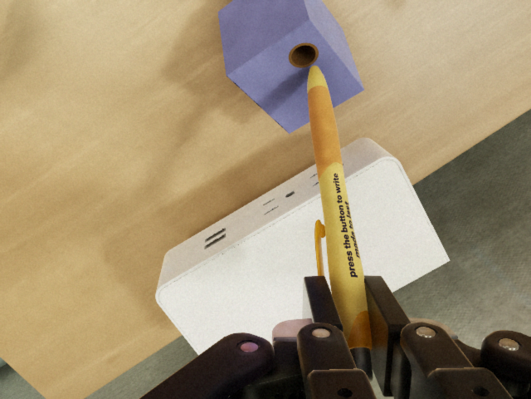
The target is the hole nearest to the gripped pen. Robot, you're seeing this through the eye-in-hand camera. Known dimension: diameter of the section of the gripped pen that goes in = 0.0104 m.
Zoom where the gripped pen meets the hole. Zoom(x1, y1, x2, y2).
zoom(270, 20, 370, 120)
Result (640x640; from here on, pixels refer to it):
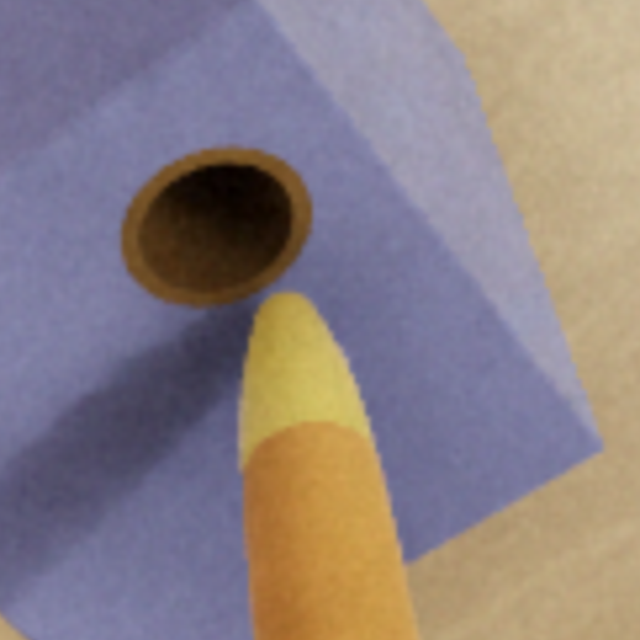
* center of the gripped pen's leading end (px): [284, 312]
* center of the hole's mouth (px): [216, 228]
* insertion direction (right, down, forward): [-0.13, -0.81, 0.57]
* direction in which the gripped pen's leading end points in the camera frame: [-0.05, -0.82, 0.57]
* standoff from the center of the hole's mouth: 3.1 mm
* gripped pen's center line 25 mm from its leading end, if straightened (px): [355, 559]
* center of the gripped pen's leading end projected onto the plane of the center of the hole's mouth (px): [276, 283]

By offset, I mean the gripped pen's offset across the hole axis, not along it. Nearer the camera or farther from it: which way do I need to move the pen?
Nearer the camera.

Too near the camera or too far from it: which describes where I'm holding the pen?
Too far from it.

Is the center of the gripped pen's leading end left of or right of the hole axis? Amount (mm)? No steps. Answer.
right, 3.0 mm

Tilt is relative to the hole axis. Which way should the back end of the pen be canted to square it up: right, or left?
It should be canted right.

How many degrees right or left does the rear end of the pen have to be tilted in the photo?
5° right.
